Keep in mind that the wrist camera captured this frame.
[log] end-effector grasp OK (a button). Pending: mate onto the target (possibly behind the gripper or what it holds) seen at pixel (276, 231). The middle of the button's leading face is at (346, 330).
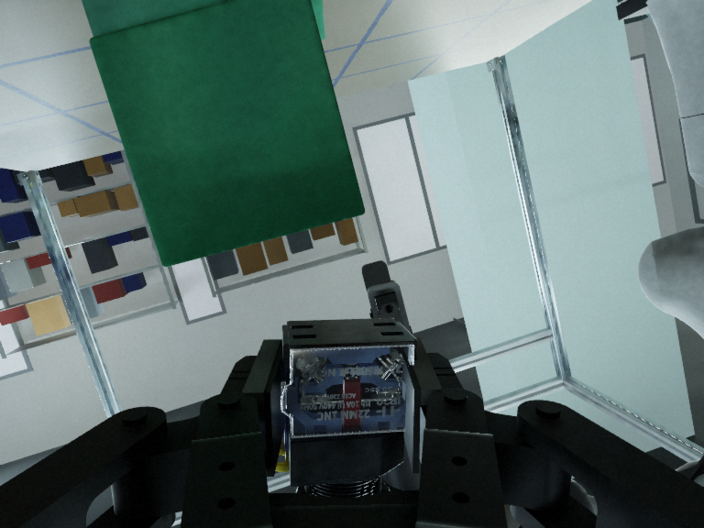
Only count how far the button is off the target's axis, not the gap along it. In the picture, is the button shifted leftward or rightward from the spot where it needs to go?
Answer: It's shifted rightward.
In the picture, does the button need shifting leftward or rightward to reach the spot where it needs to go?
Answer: It needs shifting leftward.
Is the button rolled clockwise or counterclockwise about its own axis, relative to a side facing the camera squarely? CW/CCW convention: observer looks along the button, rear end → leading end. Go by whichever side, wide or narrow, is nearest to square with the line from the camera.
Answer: Clockwise
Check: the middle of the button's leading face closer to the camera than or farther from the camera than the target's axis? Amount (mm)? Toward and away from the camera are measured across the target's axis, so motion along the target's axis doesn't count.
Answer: Unclear from this view: somewhere between 15 mm closer and 2 mm farther. I'd look again from closer, or from another side.
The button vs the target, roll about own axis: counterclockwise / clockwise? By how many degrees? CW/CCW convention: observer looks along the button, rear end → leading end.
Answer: Clockwise, 7 degrees
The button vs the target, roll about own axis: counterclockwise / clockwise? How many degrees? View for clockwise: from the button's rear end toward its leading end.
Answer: Clockwise, 7 degrees
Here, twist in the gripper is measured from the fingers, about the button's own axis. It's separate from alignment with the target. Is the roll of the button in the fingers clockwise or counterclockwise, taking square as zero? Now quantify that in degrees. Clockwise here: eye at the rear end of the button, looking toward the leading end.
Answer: Clockwise, 7 degrees
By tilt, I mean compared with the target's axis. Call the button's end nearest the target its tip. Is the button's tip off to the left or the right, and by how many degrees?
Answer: The right, 15°
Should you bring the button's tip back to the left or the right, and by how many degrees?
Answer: The left, 15°
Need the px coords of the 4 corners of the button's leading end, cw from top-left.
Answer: (281, 320), (397, 317), (421, 341), (283, 346)
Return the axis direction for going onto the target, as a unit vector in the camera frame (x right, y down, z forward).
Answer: [-0.26, -0.95, -0.15]
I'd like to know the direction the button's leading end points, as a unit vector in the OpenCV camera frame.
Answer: [0.01, -0.99, -0.13]
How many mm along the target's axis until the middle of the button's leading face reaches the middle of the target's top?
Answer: 31 mm
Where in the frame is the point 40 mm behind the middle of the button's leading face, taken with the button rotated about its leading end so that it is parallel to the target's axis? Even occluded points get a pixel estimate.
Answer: (382, 460)
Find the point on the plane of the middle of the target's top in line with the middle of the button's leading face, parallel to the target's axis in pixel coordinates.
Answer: (316, 220)
